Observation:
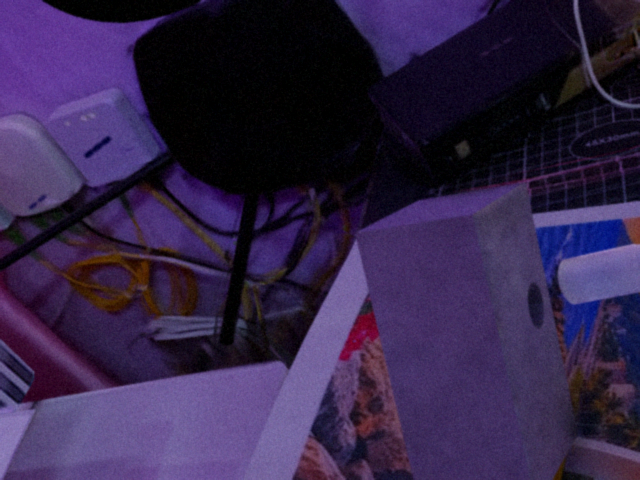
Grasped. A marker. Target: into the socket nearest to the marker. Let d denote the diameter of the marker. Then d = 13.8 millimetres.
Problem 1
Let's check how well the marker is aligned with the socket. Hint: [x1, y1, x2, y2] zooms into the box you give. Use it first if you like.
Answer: [440, 210, 640, 410]
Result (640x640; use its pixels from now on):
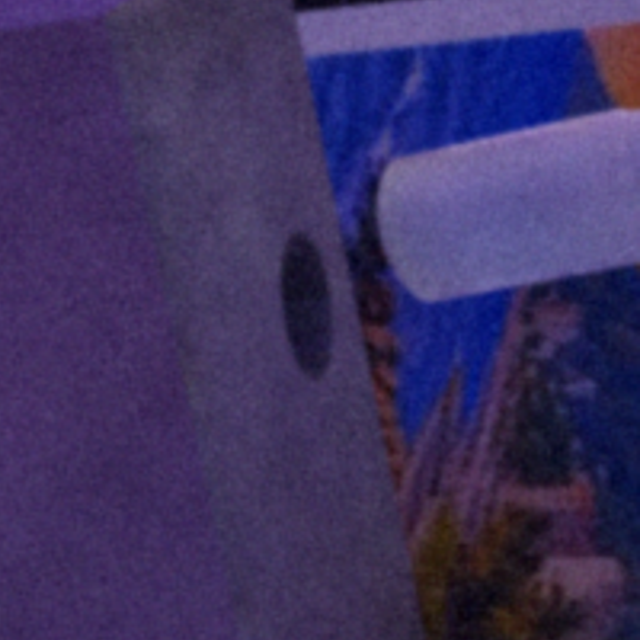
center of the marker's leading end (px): (401, 232)
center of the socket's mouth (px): (307, 305)
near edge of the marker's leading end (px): (372, 235)
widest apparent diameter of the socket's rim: 152 px
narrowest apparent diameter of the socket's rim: 49 px
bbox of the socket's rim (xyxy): [281, 230, 332, 380]
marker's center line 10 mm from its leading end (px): (503, 210)
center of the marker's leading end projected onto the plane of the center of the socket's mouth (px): (278, 245)
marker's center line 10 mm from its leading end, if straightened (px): (508, 221)
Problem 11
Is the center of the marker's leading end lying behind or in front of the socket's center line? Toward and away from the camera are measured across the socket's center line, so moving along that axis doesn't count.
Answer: in front
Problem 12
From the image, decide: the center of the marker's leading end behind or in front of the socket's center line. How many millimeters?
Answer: in front, 6.6 mm
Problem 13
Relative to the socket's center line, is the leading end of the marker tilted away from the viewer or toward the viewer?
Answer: away
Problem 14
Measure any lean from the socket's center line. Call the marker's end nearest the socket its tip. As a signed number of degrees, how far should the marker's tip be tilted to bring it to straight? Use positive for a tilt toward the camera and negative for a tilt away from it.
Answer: +6°
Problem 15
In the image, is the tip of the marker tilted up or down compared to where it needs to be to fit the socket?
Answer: down
